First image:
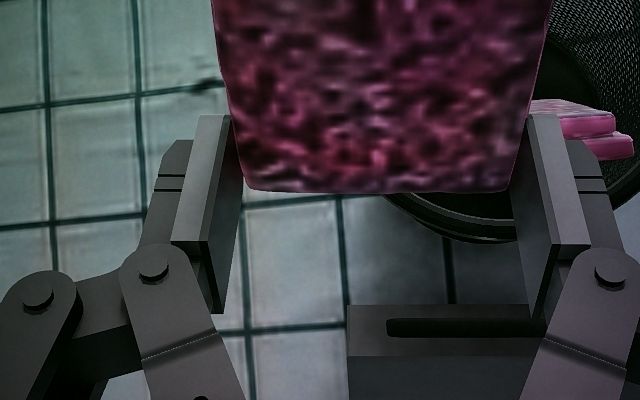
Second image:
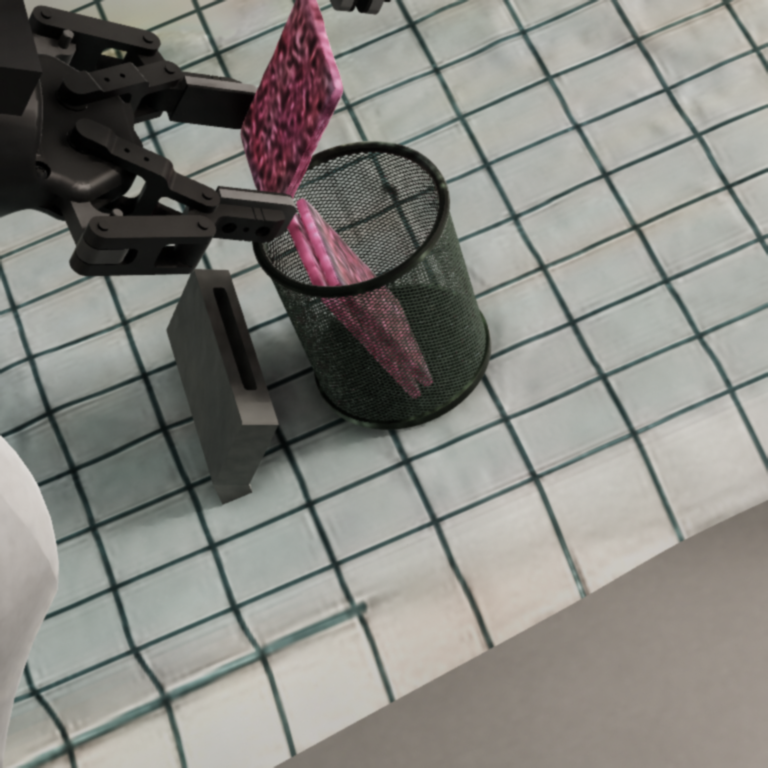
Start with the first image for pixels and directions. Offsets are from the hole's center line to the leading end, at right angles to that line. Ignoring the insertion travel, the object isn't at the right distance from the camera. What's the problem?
It's too close to the camera.

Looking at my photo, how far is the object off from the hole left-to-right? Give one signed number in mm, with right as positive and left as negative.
-32.9 mm

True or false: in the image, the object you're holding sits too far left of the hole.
True
